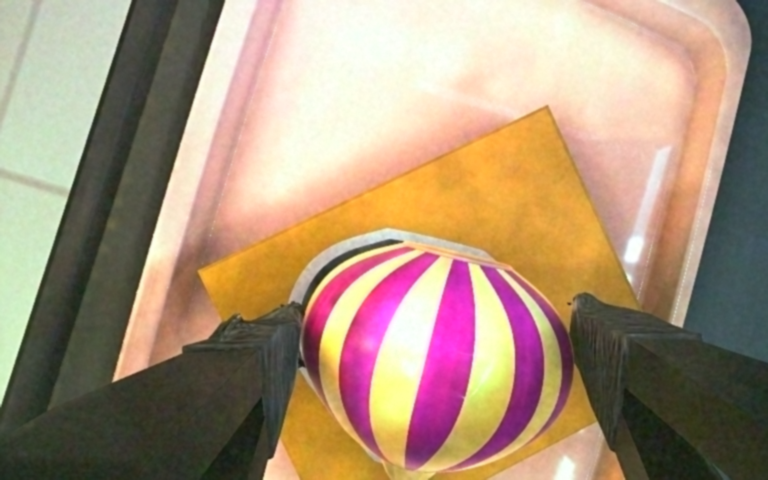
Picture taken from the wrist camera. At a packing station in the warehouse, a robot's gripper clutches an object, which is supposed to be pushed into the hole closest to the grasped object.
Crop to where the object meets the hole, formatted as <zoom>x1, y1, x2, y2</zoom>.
<zoom>190, 10, 660, 480</zoom>
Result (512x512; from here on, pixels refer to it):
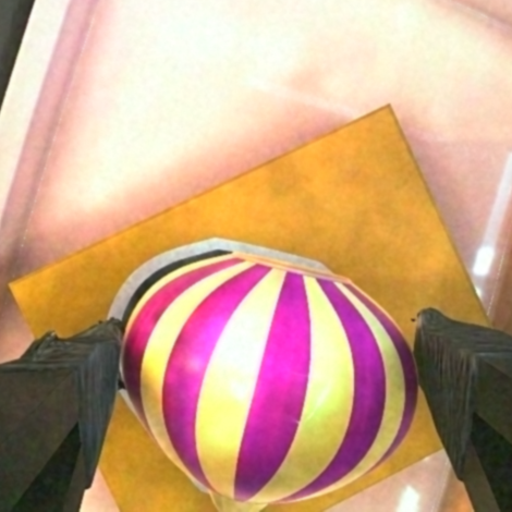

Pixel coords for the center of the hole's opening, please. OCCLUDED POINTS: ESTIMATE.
(244, 355)

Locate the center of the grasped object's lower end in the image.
(265, 371)

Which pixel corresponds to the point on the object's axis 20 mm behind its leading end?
(272, 395)

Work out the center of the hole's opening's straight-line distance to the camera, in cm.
17.9 cm

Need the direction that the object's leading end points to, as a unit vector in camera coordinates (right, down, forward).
[0.01, -0.05, 1.00]

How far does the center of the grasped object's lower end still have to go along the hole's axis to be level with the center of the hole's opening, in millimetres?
Unclear when looking along the axis: about 20 to 39 mm. A side view would help.

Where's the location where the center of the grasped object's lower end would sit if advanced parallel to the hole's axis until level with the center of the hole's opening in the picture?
(246, 353)

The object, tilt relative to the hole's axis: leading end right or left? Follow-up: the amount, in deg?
7° right

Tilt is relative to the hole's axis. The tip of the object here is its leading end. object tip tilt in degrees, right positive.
7

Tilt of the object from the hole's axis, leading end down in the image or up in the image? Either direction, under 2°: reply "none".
Up

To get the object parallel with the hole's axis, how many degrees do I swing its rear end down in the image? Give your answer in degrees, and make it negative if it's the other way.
-3
